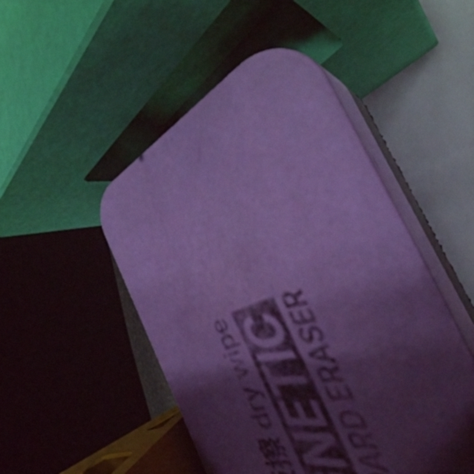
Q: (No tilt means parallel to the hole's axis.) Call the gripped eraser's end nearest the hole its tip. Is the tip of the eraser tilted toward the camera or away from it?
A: toward

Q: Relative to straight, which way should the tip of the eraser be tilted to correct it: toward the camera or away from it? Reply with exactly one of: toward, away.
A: away

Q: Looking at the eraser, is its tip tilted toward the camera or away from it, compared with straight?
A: toward

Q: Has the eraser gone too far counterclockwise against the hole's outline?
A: No

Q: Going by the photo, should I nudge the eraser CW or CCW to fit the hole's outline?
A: Nudge it 6° CCW.

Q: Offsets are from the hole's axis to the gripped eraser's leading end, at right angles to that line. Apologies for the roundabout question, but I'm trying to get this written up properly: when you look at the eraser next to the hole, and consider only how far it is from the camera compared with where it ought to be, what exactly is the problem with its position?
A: It's too close to the camera
